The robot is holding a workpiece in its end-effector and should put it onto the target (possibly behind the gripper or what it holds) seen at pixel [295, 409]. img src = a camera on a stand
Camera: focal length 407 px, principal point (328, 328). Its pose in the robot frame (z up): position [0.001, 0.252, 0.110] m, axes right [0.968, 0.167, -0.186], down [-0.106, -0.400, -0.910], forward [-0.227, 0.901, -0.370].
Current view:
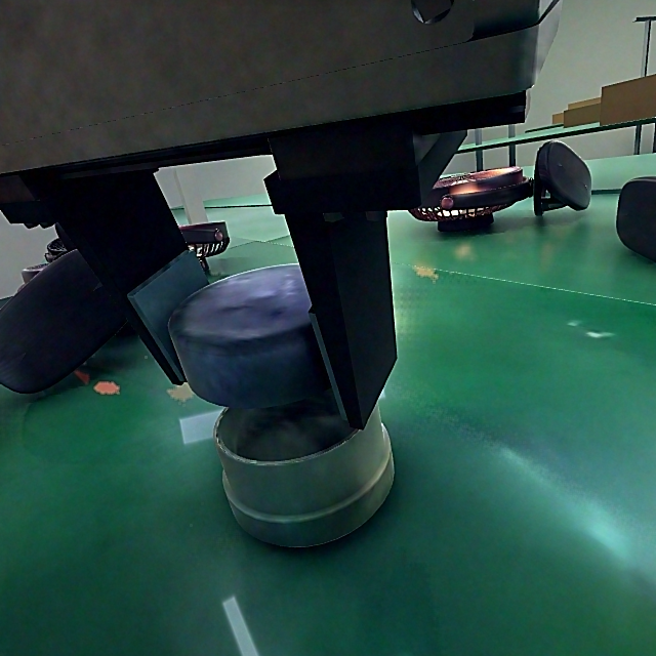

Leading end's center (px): (278, 349)
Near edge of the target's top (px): (308, 461)
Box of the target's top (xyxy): [213, 368, 377, 467]
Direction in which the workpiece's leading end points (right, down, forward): [0.14, 0.88, 0.46]
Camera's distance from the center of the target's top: 14.7 cm
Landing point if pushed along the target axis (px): (292, 403)

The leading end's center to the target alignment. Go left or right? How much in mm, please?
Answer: Right, 0.4 mm

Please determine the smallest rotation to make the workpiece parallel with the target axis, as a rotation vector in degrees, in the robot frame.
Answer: [-5, -3, 0]

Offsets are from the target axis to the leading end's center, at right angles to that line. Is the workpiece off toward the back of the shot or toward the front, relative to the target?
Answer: Toward the back

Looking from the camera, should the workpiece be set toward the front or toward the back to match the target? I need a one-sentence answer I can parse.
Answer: It should be set toward the front.

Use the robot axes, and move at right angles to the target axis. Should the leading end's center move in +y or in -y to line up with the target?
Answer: -y

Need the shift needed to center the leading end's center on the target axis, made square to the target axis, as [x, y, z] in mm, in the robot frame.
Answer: [1.9, -3.6, 0.0]

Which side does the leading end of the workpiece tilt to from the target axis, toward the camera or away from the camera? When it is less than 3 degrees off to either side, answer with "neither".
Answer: Away

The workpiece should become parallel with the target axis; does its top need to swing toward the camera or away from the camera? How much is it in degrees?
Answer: Away, 6 degrees
